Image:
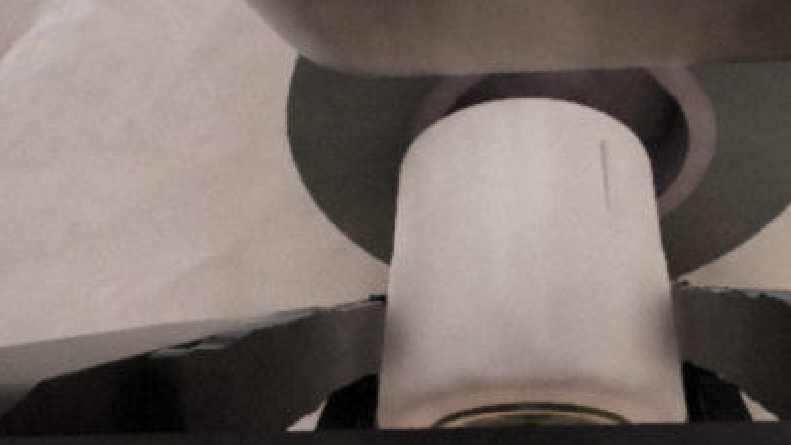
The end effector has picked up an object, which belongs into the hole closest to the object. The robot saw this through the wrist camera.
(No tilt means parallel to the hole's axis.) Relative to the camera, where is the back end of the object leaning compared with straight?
Away from the camera

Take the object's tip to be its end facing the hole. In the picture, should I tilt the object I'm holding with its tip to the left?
Yes
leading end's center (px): (525, 176)
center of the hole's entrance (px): (560, 156)
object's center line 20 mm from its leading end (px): (527, 283)
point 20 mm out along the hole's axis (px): (569, 250)
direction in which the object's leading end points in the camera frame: [0.00, -0.83, 0.55]
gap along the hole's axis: 4.2 mm
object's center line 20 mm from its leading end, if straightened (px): (530, 274)
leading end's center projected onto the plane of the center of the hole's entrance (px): (524, 158)
